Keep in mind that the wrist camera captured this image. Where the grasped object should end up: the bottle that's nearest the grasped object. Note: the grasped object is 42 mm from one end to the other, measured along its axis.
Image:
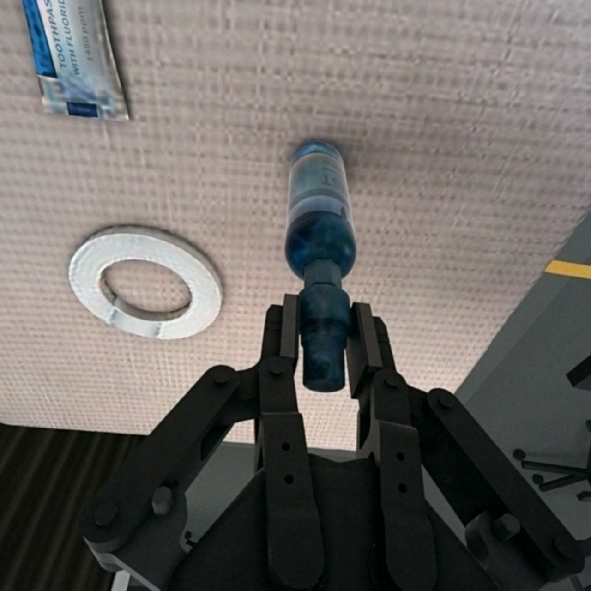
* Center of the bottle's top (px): (322, 296)
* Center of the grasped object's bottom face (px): (323, 298)
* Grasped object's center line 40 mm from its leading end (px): (321, 381)
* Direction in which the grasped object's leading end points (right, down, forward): [0.06, -0.83, 0.56]
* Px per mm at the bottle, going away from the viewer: 1.5
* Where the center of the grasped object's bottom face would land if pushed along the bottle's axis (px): (323, 293)
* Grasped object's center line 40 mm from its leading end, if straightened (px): (326, 370)

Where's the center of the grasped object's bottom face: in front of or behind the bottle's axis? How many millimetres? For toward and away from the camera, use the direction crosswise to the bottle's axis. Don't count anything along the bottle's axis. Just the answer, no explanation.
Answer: In front, 2.3 mm

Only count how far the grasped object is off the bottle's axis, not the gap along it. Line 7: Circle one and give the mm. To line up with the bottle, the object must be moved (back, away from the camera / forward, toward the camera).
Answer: Back, away from the camera, 2.3 mm

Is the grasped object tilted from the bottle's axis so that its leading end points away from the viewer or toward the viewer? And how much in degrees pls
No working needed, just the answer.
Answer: Toward, 12°

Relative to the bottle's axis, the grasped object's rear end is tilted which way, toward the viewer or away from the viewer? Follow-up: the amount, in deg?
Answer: Away, 12°

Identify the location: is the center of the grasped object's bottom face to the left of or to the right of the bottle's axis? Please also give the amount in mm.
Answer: Right, 0.3 mm

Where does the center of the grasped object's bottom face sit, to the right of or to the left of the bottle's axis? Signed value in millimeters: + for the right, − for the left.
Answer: 0.3
